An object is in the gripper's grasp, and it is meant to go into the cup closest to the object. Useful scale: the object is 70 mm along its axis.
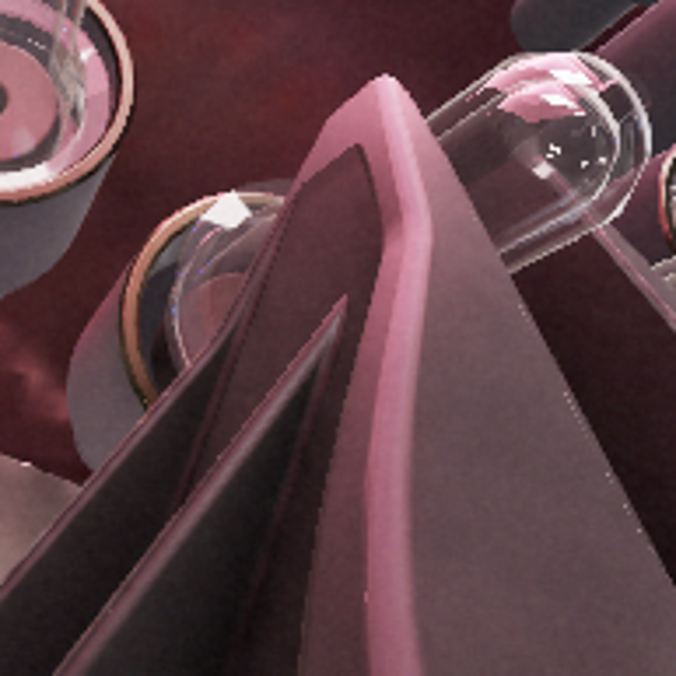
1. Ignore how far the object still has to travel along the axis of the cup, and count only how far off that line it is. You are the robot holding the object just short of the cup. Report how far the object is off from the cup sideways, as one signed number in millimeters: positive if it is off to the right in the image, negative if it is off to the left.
-2 mm
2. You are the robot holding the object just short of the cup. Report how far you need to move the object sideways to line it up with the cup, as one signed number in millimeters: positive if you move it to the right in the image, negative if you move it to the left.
+2 mm
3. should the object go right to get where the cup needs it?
yes
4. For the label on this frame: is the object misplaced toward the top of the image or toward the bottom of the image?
Bottom
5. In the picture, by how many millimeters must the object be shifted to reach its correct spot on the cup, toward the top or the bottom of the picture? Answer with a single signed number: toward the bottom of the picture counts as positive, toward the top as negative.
-2 mm
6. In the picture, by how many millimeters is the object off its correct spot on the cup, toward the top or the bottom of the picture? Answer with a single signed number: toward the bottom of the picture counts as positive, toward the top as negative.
+2 mm
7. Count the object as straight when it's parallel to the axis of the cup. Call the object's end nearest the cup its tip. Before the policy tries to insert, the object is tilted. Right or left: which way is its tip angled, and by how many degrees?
Left, 5.2 degrees
